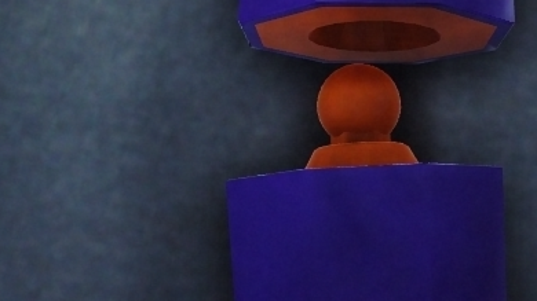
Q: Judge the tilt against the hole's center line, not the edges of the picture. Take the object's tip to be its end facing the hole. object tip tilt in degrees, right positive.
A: -4

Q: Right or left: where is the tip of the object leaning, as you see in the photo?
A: left

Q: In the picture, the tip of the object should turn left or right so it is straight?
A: right

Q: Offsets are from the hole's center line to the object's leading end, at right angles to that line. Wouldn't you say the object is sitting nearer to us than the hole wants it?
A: No

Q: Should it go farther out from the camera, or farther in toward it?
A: Farther in toward the camera, 2 mm.

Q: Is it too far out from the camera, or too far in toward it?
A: Too far out from the camera, 2 mm.

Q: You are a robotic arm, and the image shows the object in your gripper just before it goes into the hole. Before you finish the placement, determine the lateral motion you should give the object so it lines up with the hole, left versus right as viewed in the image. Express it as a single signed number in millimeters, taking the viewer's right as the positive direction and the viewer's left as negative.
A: +2 mm

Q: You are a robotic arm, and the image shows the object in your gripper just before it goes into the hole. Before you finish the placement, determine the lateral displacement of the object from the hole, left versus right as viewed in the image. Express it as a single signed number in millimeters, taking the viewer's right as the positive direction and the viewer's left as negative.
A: -2 mm

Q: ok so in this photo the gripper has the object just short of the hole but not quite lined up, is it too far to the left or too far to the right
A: too far to the left
